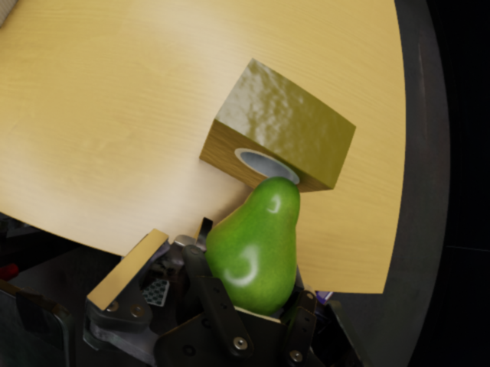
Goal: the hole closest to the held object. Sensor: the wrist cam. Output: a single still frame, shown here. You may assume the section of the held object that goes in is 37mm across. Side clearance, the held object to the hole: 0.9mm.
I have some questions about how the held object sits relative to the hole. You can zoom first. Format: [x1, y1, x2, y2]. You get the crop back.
[190, 120, 400, 330]
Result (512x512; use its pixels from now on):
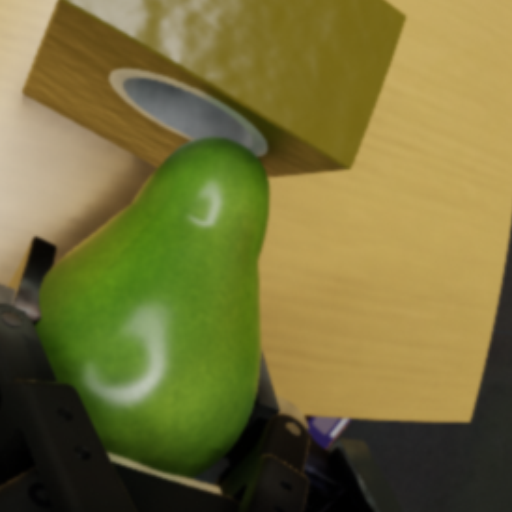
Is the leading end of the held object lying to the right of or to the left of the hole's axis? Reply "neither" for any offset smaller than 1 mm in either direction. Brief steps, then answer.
Leading end at (234, 145), hole at (187, 115)
Gap along the axis ≈ 0.4 mm
Pushed straight in, it lands at (234, 143)
Its miss has a component of 55.2 px to the right
Scale that way ≈ 3.66 px/mm
Offset = 55.2 / 3.66 = 15.1 mm
Answer: right
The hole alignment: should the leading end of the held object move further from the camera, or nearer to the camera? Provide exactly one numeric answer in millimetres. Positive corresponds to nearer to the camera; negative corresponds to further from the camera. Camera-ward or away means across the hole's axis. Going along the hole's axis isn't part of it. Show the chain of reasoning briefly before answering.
Leading end at (234, 145), hole at (187, 115)
Gap along the axis ≈ 0.4 mm
Pushed straight in, it lands at (234, 143)
Its miss has a component of 5.0 px further from the camera
Scale that way ≈ 0.99 px/mm
Offset = 5.0 / 0.99 = 5.1 mm
Answer: 5.1
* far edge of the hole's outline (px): (182, 132)
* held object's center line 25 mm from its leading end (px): (197, 226)
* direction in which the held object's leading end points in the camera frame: [0.43, -0.88, 0.20]
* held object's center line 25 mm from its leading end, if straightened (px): (195, 226)
